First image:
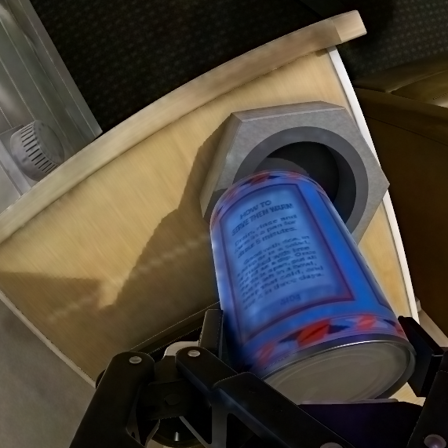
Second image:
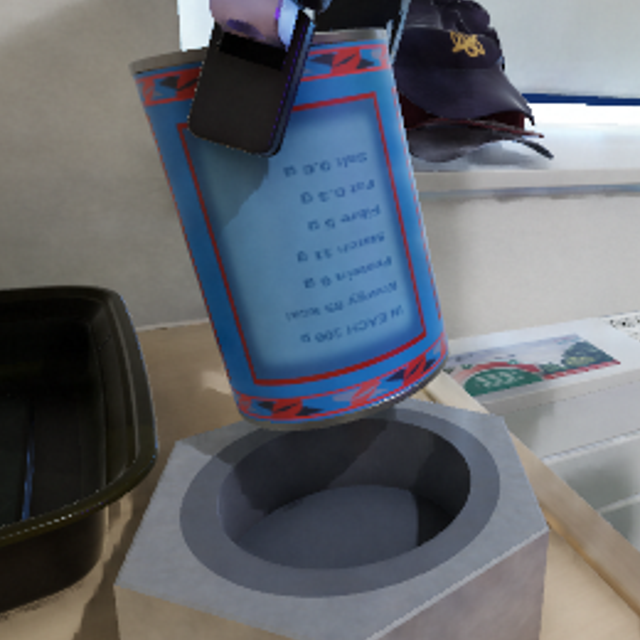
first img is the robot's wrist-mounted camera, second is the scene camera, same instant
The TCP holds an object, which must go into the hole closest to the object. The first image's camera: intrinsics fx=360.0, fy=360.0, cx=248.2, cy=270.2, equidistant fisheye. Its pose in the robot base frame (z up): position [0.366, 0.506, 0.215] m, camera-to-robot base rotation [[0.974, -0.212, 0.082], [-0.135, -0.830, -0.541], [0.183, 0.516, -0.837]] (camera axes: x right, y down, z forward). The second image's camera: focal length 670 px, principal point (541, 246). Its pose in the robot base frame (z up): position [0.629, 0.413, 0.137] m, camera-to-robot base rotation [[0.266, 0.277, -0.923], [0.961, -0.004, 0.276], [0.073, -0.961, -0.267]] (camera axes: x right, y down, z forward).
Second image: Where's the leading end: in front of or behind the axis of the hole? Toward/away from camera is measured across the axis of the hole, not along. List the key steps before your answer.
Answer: The second image: leading end at (347, 373), hole at (349, 481)
The first image: leading end at (271, 222), hole at (303, 199)
Let g be the gap along the axis, d the offset away from the second image's camera, and s the offset to the right in the second image
s ≈ -0.7 mm
In the second image it looks 36.5 mm out along the axis: 0.82 g + 0.57 d = 36.5
In the first image it looks -2.3 mm out along the axis: 0.47 g - 0.51 d - 0.73 s = -2.3
Solving: g = 24.8 mm, d = 28.4 mm
Answer: Behind
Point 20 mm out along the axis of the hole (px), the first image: (313, 210)
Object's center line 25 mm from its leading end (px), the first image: (281, 250)
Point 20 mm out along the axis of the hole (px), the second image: (349, 426)
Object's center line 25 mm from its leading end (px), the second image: (330, 309)
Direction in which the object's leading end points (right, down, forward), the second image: [0.15, 0.95, 0.28]
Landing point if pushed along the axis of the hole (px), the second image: (347, 435)
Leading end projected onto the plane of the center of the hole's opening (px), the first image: (262, 207)
